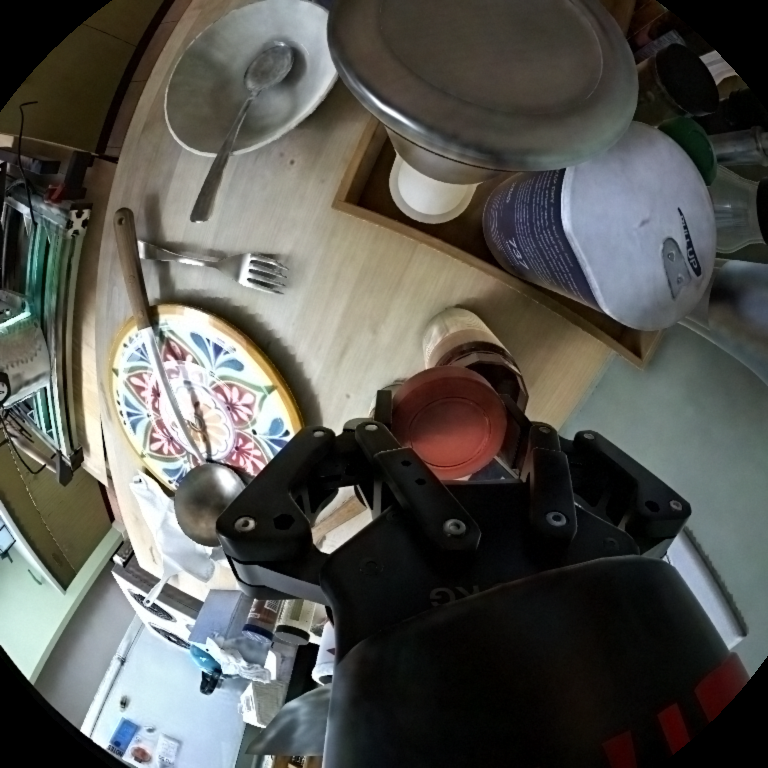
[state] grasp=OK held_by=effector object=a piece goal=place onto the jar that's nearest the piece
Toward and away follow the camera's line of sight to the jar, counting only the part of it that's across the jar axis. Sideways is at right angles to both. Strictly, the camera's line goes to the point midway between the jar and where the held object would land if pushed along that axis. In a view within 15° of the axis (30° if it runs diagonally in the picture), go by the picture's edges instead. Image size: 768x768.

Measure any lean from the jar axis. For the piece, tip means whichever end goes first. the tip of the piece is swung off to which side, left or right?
left
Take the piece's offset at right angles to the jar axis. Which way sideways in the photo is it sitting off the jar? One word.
left
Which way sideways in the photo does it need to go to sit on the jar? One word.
right
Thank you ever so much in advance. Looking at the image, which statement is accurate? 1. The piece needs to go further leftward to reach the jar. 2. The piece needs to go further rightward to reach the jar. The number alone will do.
2
